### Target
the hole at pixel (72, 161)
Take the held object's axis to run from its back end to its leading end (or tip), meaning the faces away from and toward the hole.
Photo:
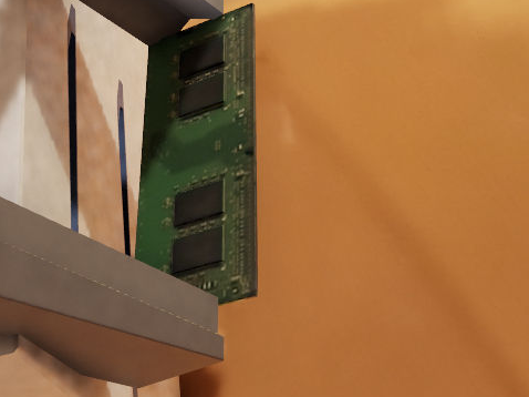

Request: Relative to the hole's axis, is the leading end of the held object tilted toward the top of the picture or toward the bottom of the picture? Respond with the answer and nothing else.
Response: Down
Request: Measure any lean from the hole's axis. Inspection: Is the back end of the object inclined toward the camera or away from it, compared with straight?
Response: The back end is inclined 16° toward the camera.
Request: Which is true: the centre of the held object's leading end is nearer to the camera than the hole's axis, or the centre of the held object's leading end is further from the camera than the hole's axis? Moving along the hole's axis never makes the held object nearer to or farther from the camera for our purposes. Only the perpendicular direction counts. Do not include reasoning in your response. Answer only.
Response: Further
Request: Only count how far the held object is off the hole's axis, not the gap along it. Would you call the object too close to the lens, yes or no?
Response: No
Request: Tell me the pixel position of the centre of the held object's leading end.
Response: (140, 172)
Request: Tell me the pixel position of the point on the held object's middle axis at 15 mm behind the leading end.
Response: (199, 153)
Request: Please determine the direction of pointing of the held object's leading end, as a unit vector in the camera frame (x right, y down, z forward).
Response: [-0.86, 0.28, 0.43]
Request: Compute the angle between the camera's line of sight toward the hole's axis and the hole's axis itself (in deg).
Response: 71 deg
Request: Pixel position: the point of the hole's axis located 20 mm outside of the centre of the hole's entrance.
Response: (163, 138)
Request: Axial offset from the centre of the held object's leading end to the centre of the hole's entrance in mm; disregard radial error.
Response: 11 mm
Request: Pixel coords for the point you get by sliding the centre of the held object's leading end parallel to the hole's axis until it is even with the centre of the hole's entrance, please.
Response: (95, 184)
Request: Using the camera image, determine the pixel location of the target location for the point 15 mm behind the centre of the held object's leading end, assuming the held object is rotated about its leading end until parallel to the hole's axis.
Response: (206, 155)
